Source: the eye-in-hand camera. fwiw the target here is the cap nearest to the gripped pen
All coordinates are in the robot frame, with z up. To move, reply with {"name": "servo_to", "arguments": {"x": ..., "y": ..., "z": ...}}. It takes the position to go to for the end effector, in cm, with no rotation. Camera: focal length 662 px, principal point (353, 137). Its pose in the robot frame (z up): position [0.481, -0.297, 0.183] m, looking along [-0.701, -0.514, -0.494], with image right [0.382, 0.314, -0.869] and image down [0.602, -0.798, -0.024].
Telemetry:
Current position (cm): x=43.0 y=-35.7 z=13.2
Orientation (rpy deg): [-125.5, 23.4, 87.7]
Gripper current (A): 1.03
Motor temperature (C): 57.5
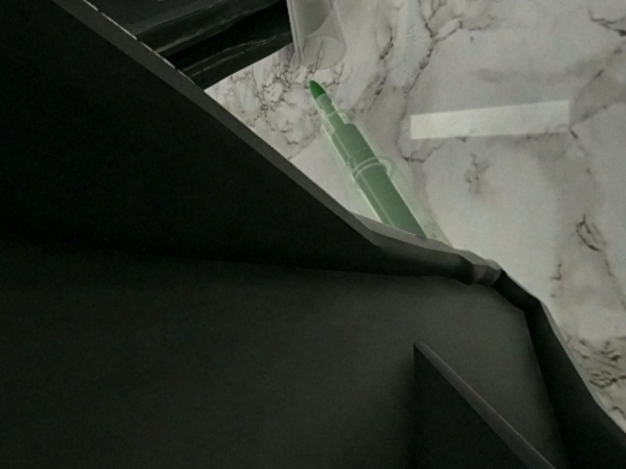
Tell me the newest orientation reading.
[-125.5, 23.4, 87.7]
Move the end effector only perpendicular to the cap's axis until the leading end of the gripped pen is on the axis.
{"name": "servo_to", "arguments": {"x": 43.1, "y": -35.6, "z": 12.9}}
